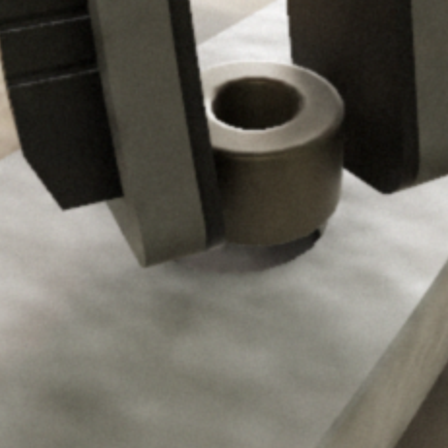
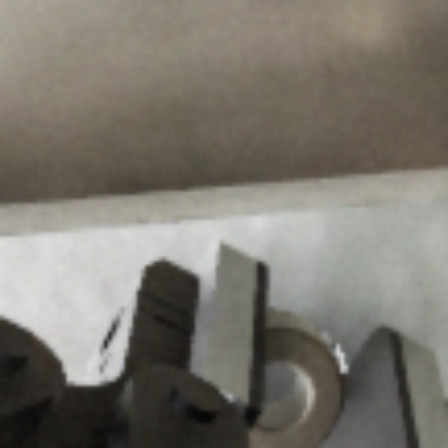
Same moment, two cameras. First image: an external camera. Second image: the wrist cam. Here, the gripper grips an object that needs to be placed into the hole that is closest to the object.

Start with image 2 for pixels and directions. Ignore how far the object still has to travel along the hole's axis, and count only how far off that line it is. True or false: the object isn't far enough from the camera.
True
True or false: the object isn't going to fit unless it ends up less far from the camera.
False
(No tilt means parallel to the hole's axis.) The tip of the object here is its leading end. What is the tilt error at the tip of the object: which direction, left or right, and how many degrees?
Left, 2°
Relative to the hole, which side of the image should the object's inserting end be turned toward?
Right
